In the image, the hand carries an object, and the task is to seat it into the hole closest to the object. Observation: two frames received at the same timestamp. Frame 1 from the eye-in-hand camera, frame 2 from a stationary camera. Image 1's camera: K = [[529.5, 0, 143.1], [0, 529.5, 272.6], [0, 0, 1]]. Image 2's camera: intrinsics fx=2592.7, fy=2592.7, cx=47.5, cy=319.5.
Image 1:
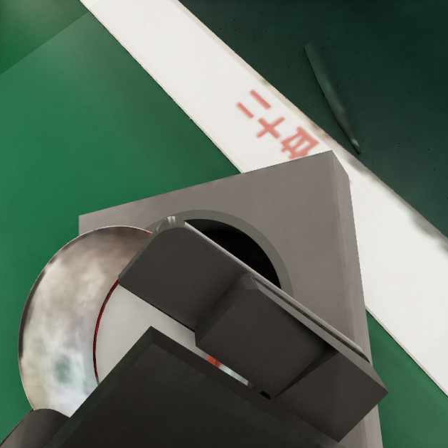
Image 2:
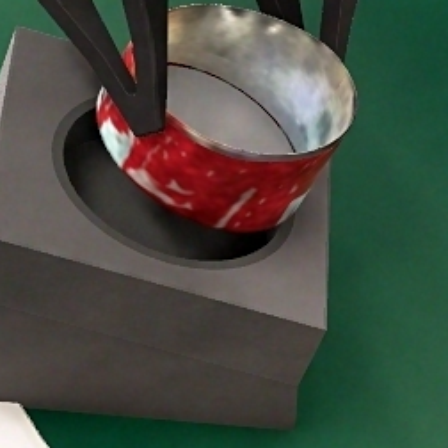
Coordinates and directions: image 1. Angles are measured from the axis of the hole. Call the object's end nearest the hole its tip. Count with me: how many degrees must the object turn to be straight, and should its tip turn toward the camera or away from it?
7 degrees, away from the camera.
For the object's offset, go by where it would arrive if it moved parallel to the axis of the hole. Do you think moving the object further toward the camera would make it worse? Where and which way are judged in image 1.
No
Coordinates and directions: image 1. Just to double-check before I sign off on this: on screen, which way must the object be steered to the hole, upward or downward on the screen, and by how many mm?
Upward, 14.9 mm
